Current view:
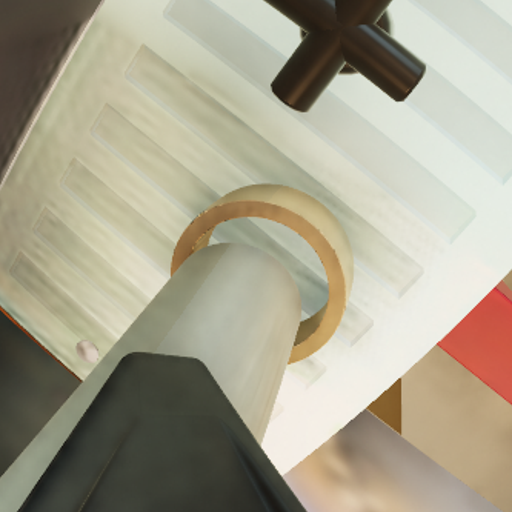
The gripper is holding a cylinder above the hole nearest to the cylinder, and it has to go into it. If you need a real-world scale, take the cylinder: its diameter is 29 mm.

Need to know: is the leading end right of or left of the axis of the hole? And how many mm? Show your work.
Leading end at [235, 304], hole at [254, 288]
Gap along the axis ≈ 4.0 mm
Pushed straight in, it lands at [240, 296]
Its miss has a component of 14.1 px left
Scale that way ≈ 4.38 px/mm
Offset = 14.1 / 4.38 = 3.2 mm
Final answer: left, 3.2 mm

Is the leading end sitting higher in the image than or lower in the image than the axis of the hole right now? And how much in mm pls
lower, 2.5 mm

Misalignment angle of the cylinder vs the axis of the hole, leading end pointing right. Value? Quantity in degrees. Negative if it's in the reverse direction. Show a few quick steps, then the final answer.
Leading end at [235, 304]
20 mm back along its center line: [210, 350]
If it were straight, that would be at [203, 347]
The difference has a component of 6.7 px right
At about 5.09 px/mm, that's 6.7 / 5.09 = 1.3 mm
Its rear end leans asin(1.3 / 20) = 4° that way, so its leading end points left
Final answer: -4

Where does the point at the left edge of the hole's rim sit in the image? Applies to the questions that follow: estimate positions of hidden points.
[185, 278]

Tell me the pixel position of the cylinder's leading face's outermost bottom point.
[234, 360]

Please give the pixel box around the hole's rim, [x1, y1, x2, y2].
[186, 217, 328, 353]

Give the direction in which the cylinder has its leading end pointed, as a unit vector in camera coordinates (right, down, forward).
[0.26, -0.24, 0.93]

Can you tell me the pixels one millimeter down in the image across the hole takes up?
4.1
